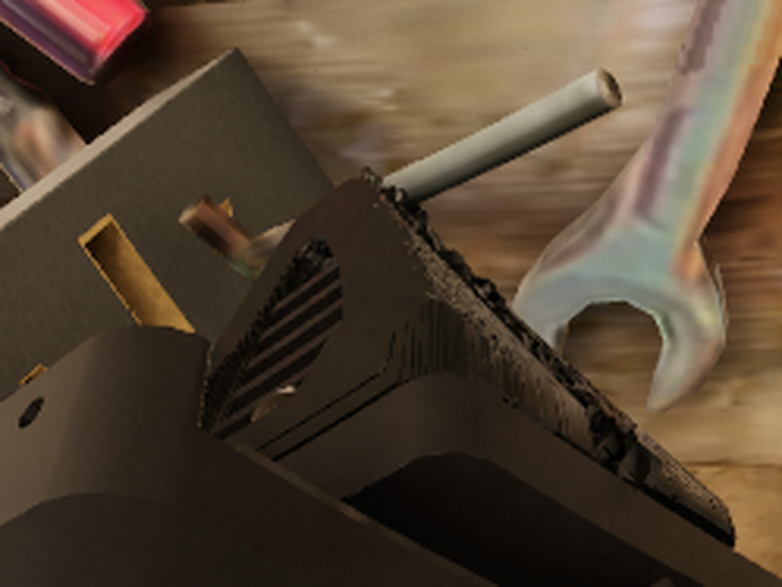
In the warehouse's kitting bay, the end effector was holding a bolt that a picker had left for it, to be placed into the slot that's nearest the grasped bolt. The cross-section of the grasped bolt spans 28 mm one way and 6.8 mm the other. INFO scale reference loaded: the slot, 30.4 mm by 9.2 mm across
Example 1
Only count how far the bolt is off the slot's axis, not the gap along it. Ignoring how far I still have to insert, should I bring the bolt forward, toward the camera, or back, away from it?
I should bring it forward.
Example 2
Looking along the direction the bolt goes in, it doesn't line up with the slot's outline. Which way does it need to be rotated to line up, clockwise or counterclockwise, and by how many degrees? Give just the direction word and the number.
clockwise 15
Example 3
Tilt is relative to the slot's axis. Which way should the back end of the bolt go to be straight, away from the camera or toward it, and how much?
Away from the camera, 7 degrees.
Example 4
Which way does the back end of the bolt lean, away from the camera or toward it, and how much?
Toward the camera, 7 degrees.
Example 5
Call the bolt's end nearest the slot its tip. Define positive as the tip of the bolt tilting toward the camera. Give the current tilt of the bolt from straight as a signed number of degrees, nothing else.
-7
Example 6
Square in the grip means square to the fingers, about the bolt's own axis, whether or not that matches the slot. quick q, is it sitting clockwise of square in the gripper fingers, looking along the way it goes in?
yes
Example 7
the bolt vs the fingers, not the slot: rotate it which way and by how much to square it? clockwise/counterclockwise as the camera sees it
counterclockwise, 4°
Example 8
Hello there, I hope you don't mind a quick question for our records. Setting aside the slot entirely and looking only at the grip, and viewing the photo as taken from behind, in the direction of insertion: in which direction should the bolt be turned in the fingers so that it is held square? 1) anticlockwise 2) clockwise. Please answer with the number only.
1
